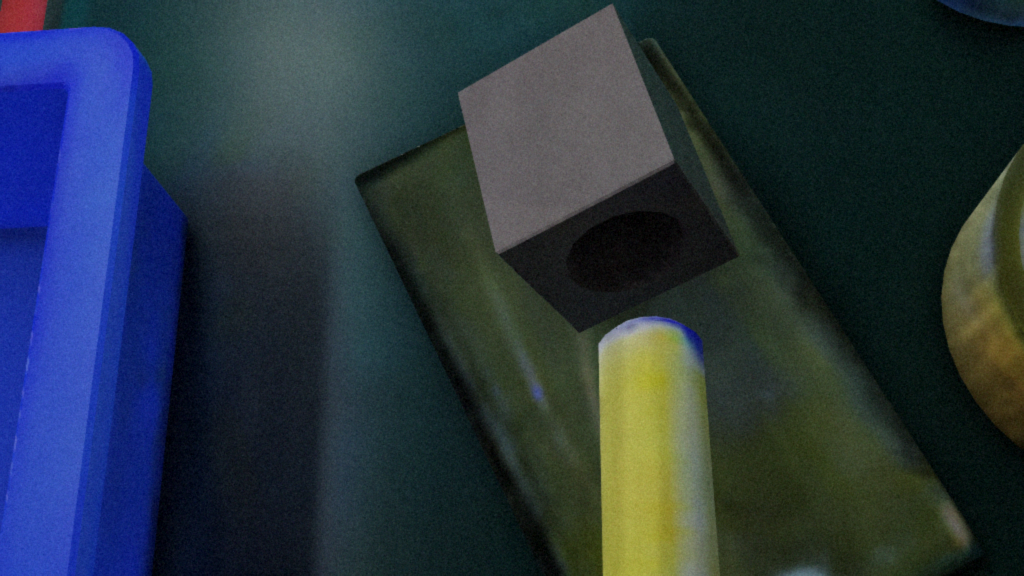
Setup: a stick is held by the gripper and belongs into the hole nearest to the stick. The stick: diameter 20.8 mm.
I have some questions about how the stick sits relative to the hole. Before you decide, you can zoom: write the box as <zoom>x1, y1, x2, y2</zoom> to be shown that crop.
<zoom>400, 36, 940, 576</zoom>
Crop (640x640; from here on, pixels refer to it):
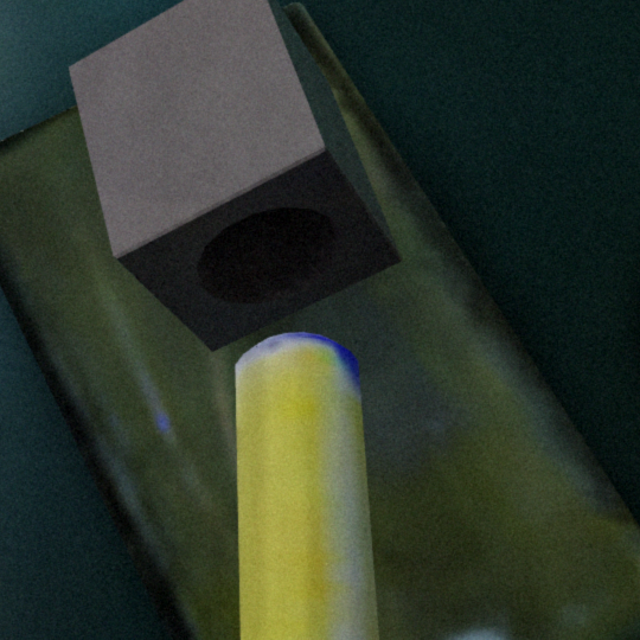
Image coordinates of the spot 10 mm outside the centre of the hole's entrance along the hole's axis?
[284, 301]
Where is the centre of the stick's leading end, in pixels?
[295, 352]
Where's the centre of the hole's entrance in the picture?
[269, 257]
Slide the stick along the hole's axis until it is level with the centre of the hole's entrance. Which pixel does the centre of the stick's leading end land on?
[268, 271]
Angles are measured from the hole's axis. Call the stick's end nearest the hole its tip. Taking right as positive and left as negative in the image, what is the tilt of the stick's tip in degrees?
14°
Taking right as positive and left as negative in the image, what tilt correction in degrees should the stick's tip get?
-14°
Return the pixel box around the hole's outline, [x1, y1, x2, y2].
[197, 207, 341, 303]
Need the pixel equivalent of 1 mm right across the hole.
5.6
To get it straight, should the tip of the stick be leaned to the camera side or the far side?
Lean it 3° to the far side.
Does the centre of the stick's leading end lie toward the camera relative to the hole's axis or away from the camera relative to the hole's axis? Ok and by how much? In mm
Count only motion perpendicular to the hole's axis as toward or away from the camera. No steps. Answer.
Away, 3.7 mm
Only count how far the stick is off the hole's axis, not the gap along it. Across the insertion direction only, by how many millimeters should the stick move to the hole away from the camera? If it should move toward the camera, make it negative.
-3.7 mm
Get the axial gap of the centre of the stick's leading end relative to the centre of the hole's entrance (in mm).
18.5 mm
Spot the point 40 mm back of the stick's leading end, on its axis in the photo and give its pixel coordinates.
[306, 577]
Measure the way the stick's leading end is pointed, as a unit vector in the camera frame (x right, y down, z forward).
[0.02, -0.86, 0.51]
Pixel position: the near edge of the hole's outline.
[254, 213]
